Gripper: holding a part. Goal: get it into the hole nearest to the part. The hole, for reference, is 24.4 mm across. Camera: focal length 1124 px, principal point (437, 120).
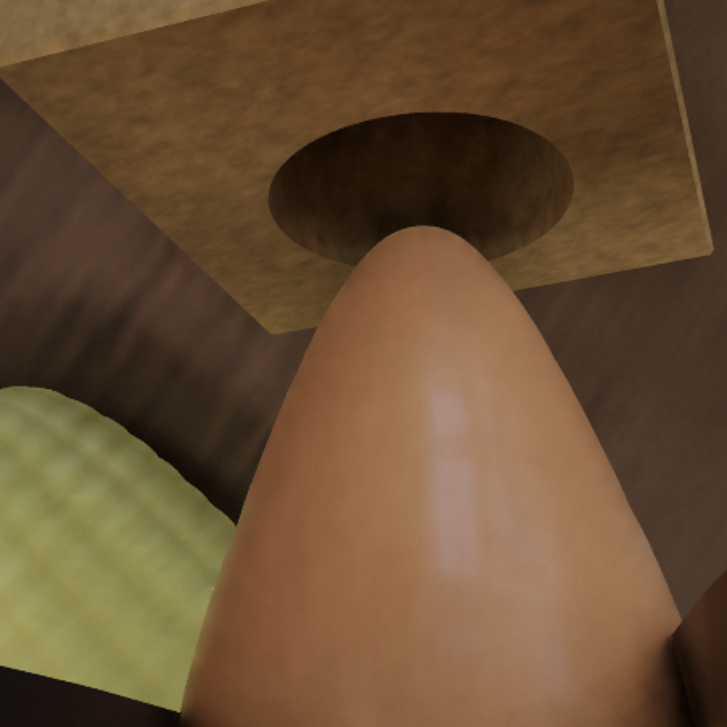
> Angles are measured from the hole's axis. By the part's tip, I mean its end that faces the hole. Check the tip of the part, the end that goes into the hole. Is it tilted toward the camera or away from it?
Away from it

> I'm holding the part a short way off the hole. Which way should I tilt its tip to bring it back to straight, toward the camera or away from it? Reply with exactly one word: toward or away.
toward

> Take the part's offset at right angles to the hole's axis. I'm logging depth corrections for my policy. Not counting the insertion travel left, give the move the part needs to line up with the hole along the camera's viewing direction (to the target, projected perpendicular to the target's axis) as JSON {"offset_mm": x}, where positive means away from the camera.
{"offset_mm": 4}
